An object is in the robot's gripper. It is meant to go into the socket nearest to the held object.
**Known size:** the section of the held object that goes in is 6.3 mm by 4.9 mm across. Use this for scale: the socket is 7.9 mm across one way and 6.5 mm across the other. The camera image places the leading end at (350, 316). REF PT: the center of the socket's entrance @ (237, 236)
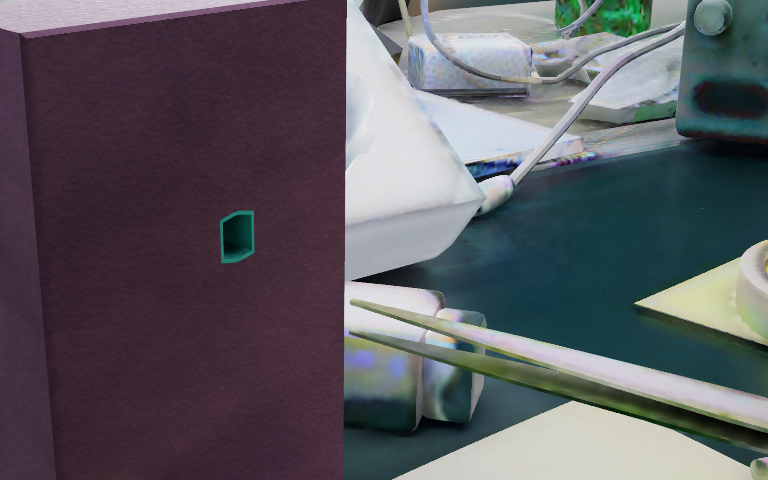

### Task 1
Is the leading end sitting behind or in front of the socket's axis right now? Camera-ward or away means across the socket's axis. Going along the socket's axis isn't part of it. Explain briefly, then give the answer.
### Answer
Leading end at (350, 316), socket at (237, 236)
Gap along the axis ≈ 25.3 mm
Pushed straight in, it lands at (248, 275)
Its miss has a component of 24.7 px away from the viewer
Scale that way ≈ 4.06 px/mm
Offset = 24.7 / 4.06 = 6.1 mm
=> Behind

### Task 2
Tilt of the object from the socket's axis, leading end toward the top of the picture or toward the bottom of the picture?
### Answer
Down

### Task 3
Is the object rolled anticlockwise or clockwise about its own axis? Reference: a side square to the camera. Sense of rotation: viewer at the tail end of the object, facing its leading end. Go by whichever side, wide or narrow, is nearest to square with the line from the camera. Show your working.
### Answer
Across its leading end, its midline runs from (349, 333) to (351, 298)
Square to the camera, that would run from (345, 334) to (355, 297)
So it's rolled about 27° anticlockwise
=> Anticlockwise

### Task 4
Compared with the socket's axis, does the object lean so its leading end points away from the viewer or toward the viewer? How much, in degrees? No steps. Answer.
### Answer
Toward, 14°
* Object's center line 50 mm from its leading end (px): (645, 393)
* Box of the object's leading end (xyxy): [347, 297, 353, 335]
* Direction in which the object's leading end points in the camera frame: [-0.89, -0.20, 0.42]
